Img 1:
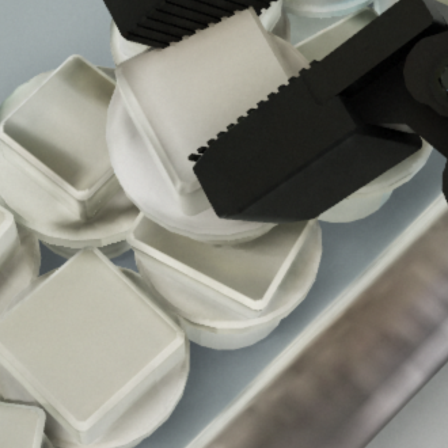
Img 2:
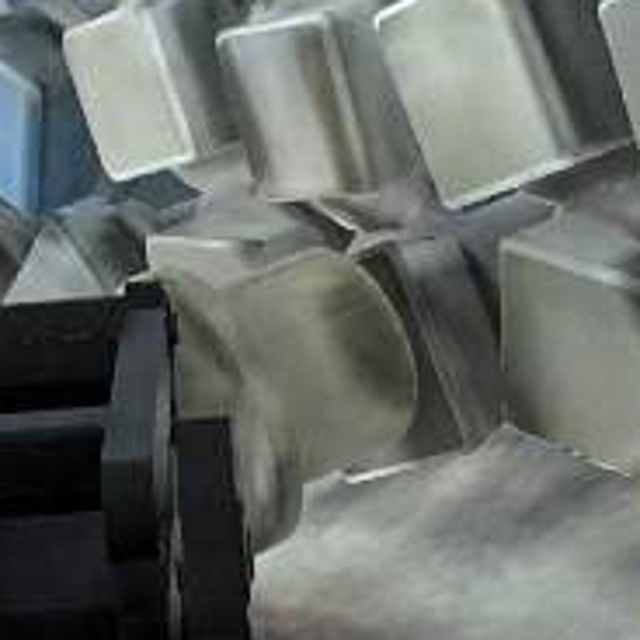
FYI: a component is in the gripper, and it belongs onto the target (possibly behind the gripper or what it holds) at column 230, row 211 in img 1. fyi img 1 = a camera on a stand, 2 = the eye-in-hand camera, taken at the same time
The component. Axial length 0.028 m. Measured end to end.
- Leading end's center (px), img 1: (224, 176)
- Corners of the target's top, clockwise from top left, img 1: (199, 116), (337, 184), (262, 311), (121, 238)
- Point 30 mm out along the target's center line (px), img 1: (236, 91)
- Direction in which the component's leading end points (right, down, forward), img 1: [0.06, 0.23, 0.97]
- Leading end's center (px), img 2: (358, 342)
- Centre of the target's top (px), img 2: (363, 368)
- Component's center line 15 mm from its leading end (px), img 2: (223, 403)
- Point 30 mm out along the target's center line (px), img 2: (112, 480)
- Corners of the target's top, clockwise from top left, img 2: (260, 287), (389, 238), (474, 456), (339, 488)
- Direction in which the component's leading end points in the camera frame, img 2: [0.82, -0.37, 0.44]
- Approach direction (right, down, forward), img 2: [0.74, -0.33, 0.59]
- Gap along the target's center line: 1.9 mm
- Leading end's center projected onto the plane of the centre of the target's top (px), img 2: (373, 335)
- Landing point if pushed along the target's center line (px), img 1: (224, 183)
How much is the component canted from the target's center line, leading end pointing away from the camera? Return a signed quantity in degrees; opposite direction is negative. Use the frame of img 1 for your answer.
9
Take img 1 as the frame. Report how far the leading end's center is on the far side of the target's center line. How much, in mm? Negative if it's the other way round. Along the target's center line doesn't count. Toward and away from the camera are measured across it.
4.1
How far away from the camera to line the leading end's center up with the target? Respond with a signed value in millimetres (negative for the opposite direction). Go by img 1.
-4.1
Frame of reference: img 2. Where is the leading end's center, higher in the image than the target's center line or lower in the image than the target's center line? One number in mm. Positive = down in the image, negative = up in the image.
-2.4
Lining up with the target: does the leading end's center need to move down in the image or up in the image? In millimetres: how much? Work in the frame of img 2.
Down, 2.4 mm
